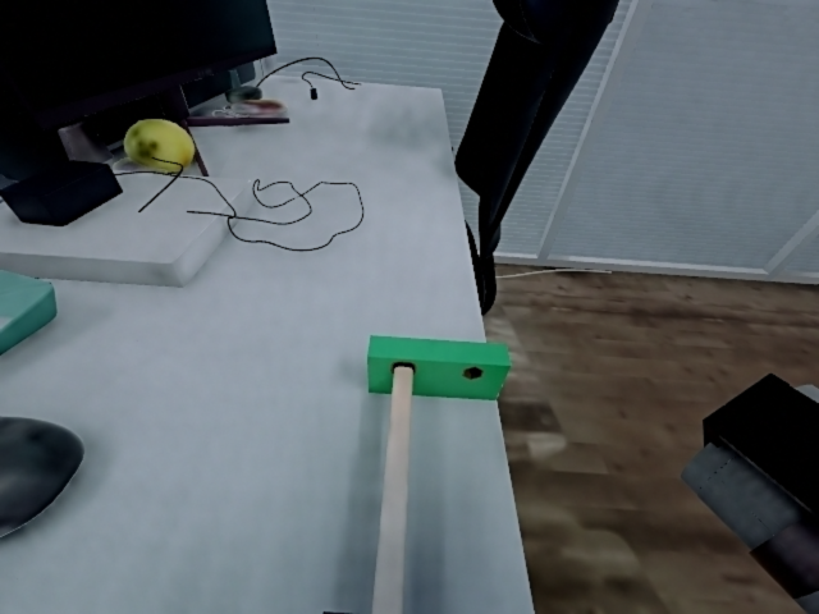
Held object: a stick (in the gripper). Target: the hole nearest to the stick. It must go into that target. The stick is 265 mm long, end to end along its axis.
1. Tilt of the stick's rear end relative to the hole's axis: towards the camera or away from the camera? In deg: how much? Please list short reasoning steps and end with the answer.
If it were straight, the stick would be seen about 54° from end-on
It's seen about 54° from end-on
Its rear end leans 54 - 54 = 0°
So: 0°
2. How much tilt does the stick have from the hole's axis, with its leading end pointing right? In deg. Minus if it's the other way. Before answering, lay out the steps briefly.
Leading end at (403, 371)
50 mm back along its center line: (398, 441)
If it were straight, that would be at (399, 441)
The difference has a component of 1.1 px left
At about 1.68 px/mm, that's 1.1 / 1.68 = 0.7 mm
Its rear end leans asin(0.7 / 50) = 1° that way, so its leading end points right
So: 1
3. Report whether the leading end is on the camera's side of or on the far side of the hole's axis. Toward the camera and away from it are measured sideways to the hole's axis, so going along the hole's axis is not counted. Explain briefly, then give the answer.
Leading end at (403, 371), hole at (403, 368)
Gap along the axis ≈ 0.8 mm
Pushed straight in, it lands at (403, 370)
Its miss has a component of 2.1 px away from the camera
Scale that way ≈ 0.86 px/mm
Offset = 2.1 / 0.86 = 2.4 mm
So: far side
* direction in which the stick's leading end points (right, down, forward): [0.04, -0.68, 0.73]
